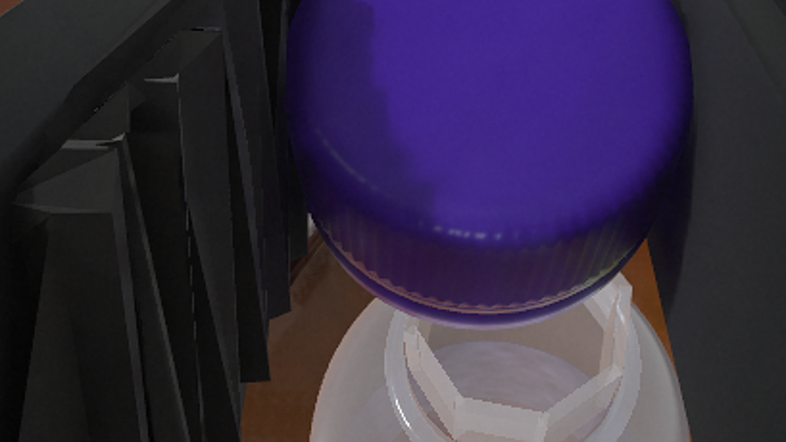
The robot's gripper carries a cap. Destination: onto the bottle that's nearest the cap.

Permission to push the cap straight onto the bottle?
Not yet. Move the cap 4.8 mm right and 2.6 mm towards the camera. Then slide it straight on.
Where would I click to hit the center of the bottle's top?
[519, 309]
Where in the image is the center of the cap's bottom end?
[482, 162]
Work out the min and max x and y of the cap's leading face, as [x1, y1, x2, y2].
[305, 24, 657, 331]
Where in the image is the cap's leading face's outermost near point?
[462, 331]
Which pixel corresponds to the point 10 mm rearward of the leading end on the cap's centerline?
[487, 97]
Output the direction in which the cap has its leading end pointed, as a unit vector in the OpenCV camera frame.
[-0.06, 0.55, 0.83]
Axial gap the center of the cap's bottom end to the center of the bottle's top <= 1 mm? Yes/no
no
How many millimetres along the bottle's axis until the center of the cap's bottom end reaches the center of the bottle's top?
25.9 mm
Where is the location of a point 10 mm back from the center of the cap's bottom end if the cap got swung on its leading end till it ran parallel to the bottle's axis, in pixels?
[486, 97]
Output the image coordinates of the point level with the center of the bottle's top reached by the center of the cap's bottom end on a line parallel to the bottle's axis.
[477, 281]
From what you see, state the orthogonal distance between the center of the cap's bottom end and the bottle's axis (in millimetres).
5.4
